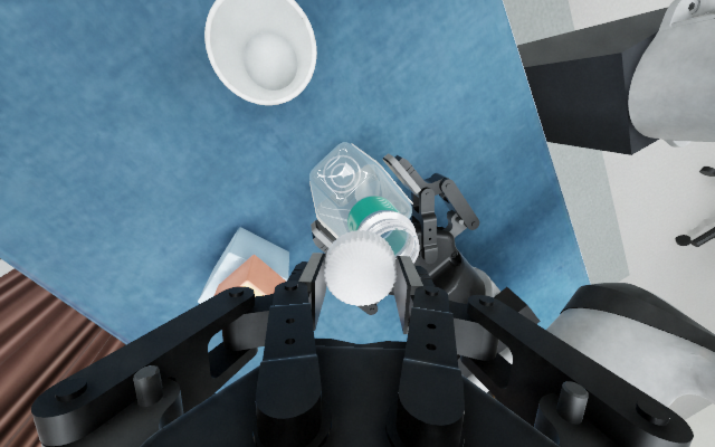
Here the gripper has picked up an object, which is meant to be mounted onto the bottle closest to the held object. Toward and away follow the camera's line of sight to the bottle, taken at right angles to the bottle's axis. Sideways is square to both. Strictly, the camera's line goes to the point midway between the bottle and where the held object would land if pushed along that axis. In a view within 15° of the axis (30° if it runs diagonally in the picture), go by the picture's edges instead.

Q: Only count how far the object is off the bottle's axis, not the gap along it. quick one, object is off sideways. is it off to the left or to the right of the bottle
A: to the left
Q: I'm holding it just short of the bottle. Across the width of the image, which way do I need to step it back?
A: To the right.
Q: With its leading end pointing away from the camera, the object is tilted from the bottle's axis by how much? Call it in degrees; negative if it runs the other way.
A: 11
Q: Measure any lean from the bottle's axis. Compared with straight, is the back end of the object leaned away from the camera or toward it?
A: Toward the camera
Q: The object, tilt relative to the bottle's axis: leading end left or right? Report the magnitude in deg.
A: 8 deg right
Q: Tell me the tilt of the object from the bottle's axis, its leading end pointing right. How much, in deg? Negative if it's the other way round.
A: 8
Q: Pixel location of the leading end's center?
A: (360,262)
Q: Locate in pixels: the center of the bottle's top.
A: (393,252)
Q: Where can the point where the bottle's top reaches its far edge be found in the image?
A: (403,272)
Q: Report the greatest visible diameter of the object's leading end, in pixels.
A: 69
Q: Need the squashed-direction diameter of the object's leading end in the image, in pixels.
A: 64
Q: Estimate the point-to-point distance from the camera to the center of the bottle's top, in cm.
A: 16.9 cm
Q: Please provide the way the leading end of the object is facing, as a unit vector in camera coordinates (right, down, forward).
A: [0.02, -0.27, 0.96]
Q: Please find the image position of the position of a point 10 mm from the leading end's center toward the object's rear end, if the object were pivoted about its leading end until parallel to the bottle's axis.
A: (364,272)
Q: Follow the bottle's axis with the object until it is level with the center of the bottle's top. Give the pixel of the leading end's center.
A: (358,257)
